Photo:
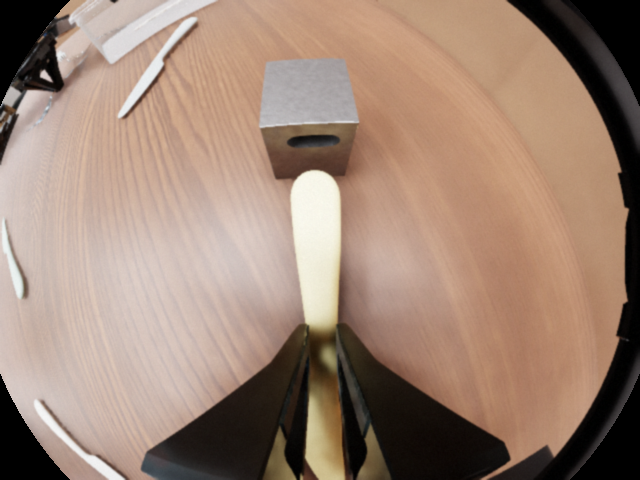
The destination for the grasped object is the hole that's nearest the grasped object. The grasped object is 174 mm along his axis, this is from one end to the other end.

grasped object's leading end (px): (314, 171)
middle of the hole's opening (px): (313, 141)
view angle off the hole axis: 54°
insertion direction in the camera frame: [-0.07, -0.97, 0.22]
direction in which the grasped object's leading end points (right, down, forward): [-0.06, -0.98, 0.16]
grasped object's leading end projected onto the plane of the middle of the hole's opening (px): (313, 156)
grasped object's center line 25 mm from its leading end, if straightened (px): (317, 221)
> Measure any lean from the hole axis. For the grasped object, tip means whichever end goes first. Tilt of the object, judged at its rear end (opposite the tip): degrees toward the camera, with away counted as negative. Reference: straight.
-3°
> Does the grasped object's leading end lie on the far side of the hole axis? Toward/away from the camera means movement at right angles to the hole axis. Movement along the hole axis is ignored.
yes
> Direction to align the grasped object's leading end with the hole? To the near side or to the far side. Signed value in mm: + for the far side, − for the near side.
-12.9
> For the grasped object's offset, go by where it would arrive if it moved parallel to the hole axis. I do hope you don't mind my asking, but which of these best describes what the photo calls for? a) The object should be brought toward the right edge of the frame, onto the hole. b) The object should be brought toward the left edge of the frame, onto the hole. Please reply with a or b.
a
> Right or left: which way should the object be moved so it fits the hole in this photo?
right
